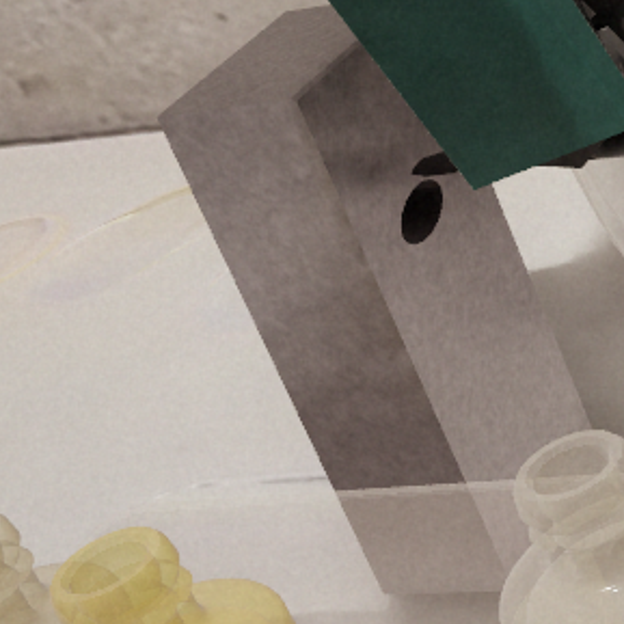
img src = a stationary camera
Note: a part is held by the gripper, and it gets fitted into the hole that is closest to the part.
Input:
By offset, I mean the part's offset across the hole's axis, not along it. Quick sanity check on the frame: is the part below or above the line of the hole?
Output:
Above
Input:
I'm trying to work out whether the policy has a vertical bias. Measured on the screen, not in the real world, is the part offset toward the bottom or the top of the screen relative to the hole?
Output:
Top
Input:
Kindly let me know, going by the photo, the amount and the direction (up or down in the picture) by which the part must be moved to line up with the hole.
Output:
Down, 5.6 mm
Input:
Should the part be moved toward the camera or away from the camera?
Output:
away from the camera
